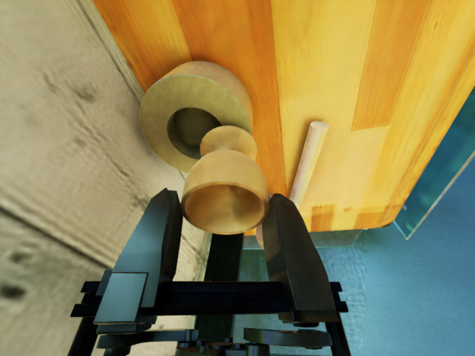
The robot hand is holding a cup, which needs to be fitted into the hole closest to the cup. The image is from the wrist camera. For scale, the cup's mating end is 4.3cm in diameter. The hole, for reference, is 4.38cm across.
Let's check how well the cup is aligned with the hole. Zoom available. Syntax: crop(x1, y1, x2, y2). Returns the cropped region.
crop(150, 50, 330, 230)
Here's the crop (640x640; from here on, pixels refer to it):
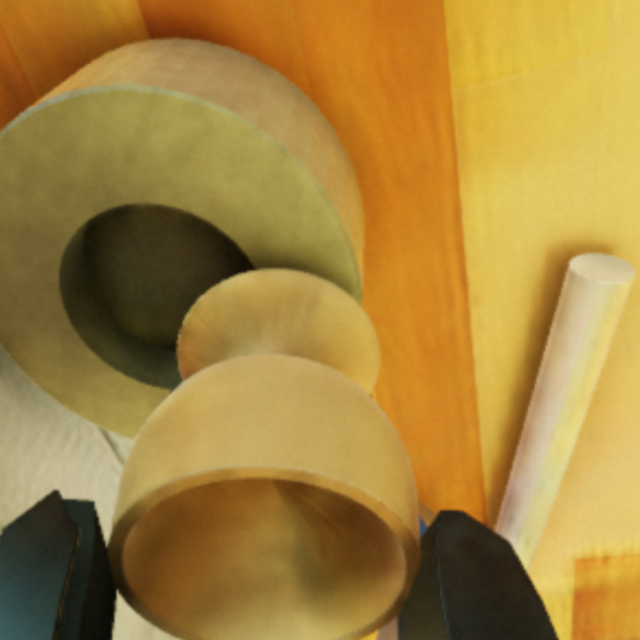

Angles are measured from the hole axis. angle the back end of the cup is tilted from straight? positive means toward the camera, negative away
+1.6°

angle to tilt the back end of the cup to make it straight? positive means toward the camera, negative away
-1.6°

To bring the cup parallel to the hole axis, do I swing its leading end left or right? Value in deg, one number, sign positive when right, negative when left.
+3.6

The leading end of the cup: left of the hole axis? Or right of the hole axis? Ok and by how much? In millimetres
right, 26.1 mm

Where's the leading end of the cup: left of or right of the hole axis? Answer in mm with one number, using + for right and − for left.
+26.1
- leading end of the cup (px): [279, 357]
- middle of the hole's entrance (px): [164, 307]
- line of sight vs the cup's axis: 34.4 degrees
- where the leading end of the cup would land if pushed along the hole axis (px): [280, 349]
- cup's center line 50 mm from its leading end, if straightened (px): [246, 538]
